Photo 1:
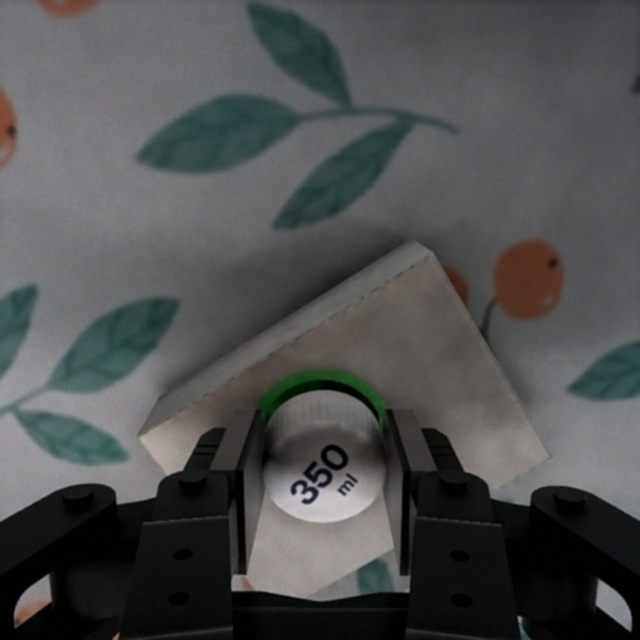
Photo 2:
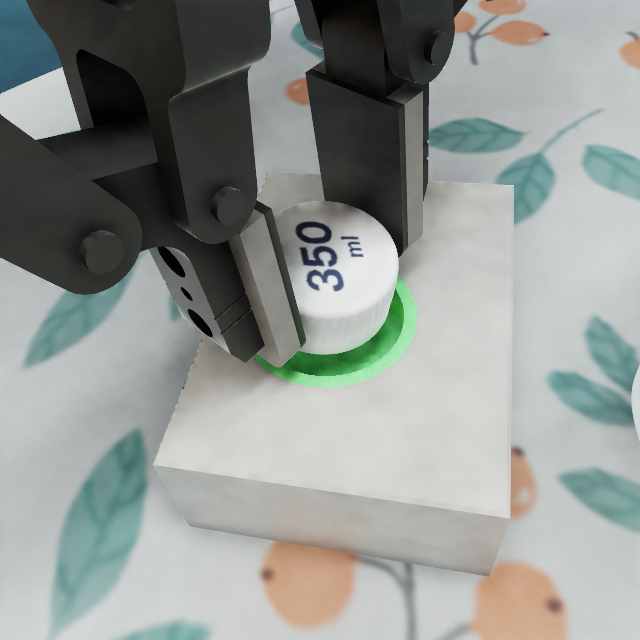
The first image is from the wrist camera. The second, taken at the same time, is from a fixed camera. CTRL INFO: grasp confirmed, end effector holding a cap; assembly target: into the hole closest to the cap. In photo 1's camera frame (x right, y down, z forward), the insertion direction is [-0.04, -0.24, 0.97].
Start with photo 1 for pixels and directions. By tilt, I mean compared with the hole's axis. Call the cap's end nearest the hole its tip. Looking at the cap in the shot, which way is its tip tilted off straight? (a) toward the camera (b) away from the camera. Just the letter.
a
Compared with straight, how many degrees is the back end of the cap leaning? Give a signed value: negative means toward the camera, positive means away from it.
+11°
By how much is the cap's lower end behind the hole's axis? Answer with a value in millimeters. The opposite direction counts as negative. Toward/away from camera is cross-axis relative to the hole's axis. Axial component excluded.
-2.0
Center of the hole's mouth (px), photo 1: [321, 438]
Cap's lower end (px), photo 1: [322, 439]
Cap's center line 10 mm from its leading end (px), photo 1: [324, 464]
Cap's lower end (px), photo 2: [321, 295]
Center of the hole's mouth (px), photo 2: [329, 315]
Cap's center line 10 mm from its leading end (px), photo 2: [324, 267]
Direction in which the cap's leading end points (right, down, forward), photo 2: [-0.06, 0.54, 0.84]
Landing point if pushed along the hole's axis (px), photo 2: [323, 310]
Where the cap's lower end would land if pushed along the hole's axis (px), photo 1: [321, 431]
